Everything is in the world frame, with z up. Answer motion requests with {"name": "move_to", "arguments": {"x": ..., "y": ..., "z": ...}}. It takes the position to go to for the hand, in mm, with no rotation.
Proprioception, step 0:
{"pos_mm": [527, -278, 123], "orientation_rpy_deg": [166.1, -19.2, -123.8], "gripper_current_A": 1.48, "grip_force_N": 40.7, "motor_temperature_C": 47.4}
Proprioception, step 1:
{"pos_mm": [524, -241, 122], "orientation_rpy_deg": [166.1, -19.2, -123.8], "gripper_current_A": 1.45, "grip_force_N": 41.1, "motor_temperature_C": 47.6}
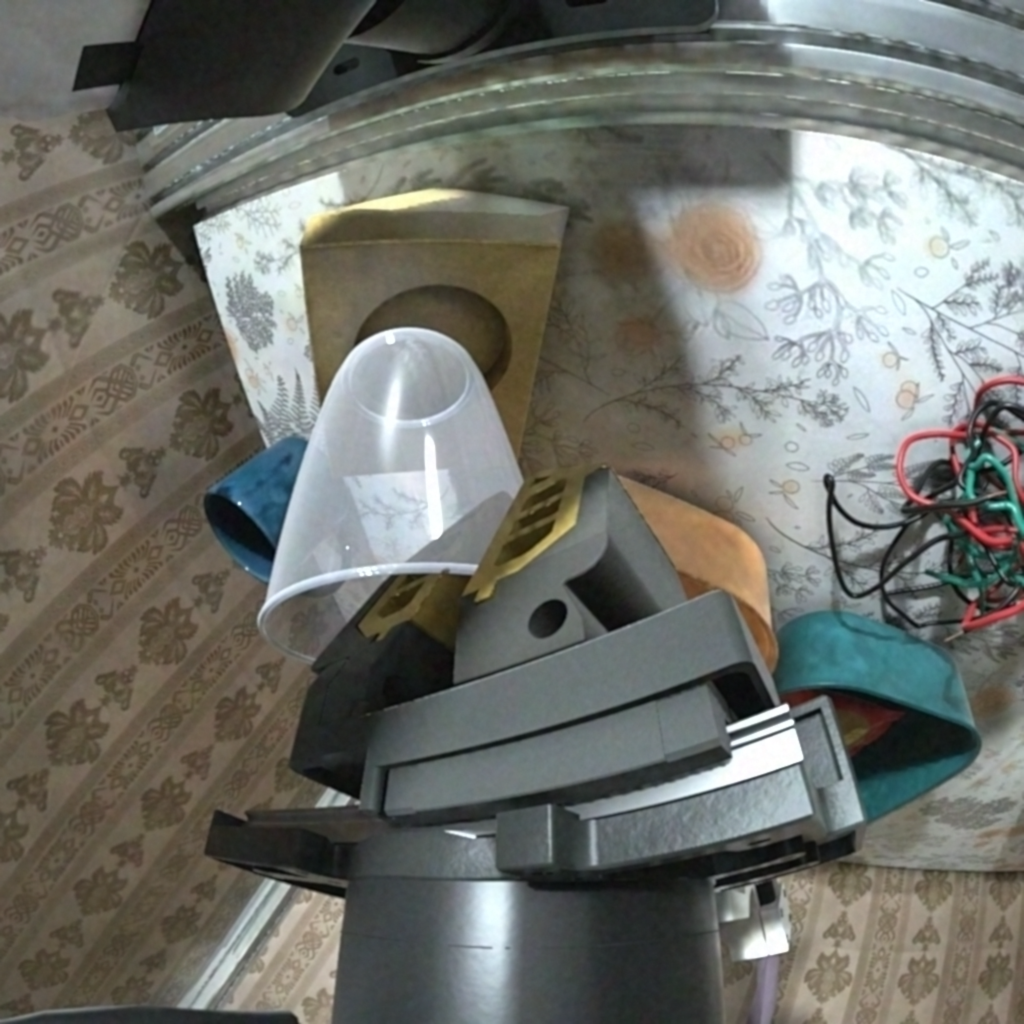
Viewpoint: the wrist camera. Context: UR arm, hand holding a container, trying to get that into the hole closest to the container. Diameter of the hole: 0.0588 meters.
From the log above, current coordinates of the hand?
[524, -241, 122]

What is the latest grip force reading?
41.1 N

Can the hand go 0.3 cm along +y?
{"name": "move_to", "arguments": {"x": 524, "y": -238, "z": 122}}

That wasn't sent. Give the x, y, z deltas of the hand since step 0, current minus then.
[-3, 37, -1]
